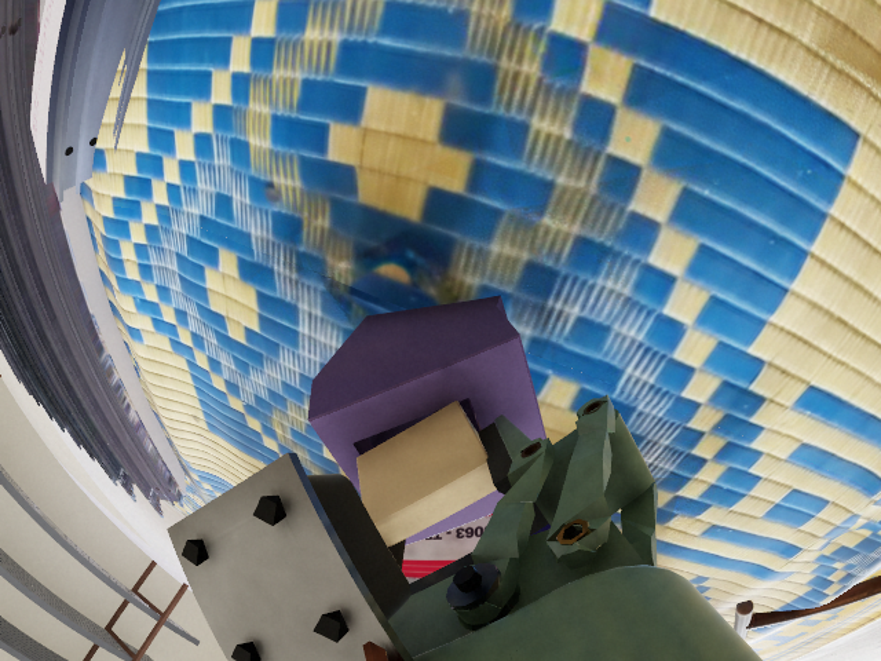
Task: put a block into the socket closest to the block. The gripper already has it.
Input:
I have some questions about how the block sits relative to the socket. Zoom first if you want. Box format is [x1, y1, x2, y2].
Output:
[260, 290, 550, 580]
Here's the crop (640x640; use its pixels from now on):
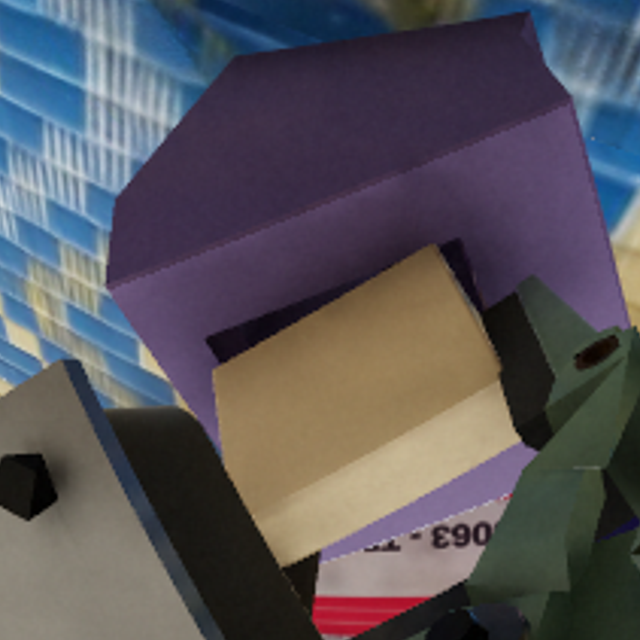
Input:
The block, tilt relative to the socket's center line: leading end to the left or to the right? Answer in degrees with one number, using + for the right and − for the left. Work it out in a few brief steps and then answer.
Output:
Leading end at (381, 388)
30 mm back along its center line: (421, 496)
If it were straight, that would be at (413, 505)
The difference has a component of 9.8 px to the right
At about 5.84 px/mm, that's 9.8 / 5.84 = 1.7 mm
Its tail end leans asin(1.7 / 30) = 3° that way, so its leading end points to the left
Answer: -3
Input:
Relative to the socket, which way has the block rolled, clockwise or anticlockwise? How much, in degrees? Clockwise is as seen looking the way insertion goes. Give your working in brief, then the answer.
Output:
Across its leading end, its midline runs from (278, 445) to (487, 327)
Matched to the socket, that would run from (270, 435) to (492, 338)
So it's rolled about 8° anticlockwise
Answer: 8° anticlockwise
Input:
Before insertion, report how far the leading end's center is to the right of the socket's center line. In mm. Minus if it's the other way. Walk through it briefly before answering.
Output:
Leading end at (381, 388), socket at (377, 379)
Gap along the axis ≈ 2.8 mm
Pushed straight in, it lands at (378, 379)
Its miss has a component of 1.8 px to the right
Scale that way ≈ 5.04 px/mm
Offset = 1.8 / 5.04 = 0.4 mm
Answer: 0.4
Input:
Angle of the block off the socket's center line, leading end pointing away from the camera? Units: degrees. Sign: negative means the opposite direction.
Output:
3
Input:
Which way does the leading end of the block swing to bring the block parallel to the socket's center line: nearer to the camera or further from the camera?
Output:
Nearer
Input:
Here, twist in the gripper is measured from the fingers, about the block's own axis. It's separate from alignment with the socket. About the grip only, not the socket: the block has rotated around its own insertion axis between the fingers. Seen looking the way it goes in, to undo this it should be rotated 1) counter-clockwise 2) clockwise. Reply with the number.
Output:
1
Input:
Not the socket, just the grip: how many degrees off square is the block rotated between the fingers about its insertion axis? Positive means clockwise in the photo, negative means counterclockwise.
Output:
4°
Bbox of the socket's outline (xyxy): [203, 236, 526, 493]
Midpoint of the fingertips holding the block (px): (398, 421)
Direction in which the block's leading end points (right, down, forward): [-0.24, -0.36, 0.90]
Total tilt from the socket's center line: 5°
